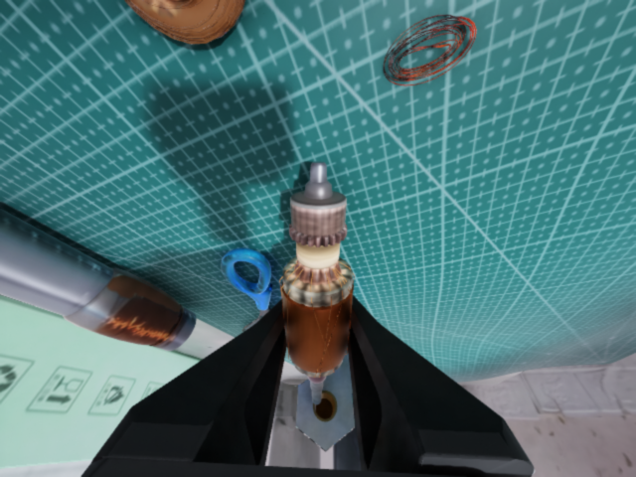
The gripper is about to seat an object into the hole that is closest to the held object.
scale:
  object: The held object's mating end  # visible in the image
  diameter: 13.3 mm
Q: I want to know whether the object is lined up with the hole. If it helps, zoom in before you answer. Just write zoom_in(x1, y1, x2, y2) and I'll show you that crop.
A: zoom_in(260, 340, 370, 450)
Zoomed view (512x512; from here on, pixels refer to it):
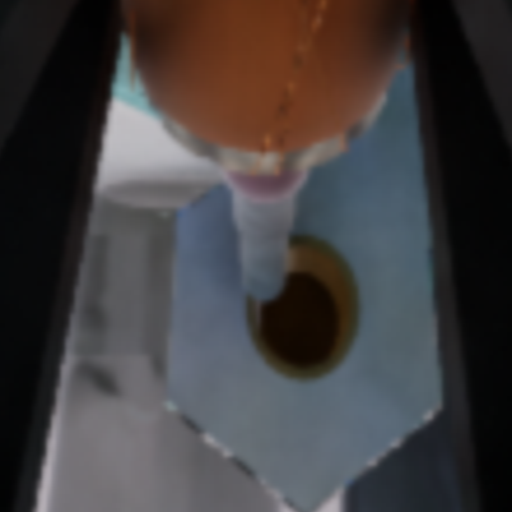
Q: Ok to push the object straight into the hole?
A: Not yet. Tilt the object's tail end 19.9° toward the bottom of the picture, pivoting on its leading end. Shift the object 5.7 mm right and 2.6 mm toward the bottom of the picture. Then guide it straight in.
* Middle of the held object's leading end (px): (263, 278)
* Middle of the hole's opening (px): (302, 304)
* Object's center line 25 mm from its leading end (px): (264, 181)
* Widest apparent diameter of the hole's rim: 122 px
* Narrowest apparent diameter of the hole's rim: 96 px
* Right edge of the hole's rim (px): (350, 304)
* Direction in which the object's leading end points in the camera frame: [-0.01, 0.88, 0.47]
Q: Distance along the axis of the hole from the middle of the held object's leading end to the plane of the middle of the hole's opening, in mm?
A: Unclear from nearly end-on: about 3 to 23 mm. A look from the side would help.
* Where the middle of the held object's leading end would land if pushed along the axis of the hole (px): (264, 283)
